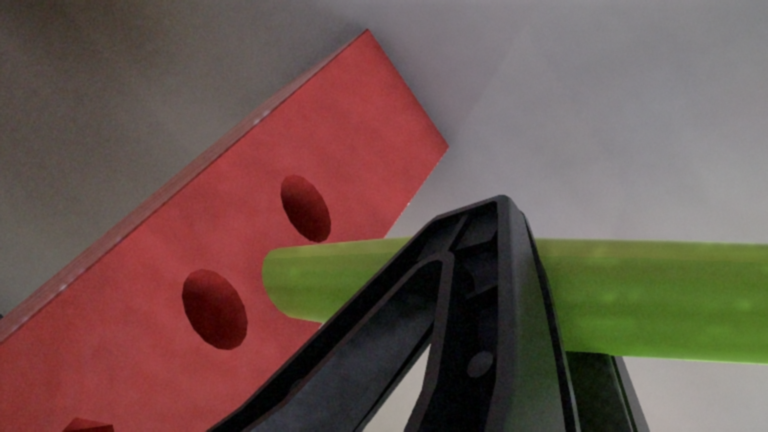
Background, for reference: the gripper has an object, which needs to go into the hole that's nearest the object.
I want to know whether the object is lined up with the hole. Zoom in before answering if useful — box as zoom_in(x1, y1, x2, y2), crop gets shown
zoom_in(150, 132, 450, 432)
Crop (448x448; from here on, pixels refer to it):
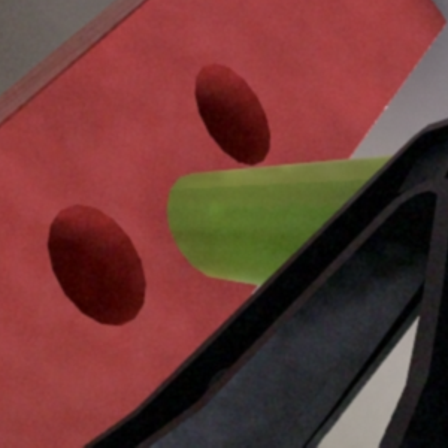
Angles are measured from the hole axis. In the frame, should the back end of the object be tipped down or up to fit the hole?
up
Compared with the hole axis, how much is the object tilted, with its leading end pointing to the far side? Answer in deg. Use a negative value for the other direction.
12
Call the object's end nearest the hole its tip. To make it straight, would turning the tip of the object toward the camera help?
Yes
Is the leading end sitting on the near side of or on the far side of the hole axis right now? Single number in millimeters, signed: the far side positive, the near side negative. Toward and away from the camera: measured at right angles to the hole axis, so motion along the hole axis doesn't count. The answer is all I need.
0.2
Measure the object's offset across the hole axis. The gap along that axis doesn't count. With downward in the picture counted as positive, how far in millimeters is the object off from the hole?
-0.7 mm
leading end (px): [197, 226]
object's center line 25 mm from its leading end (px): [296, 230]
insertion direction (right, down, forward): [-0.69, 0.27, 0.67]
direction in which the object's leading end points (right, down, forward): [-0.60, 0.06, 0.80]
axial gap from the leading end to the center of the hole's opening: 26.4 mm
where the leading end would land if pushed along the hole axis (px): [98, 260]
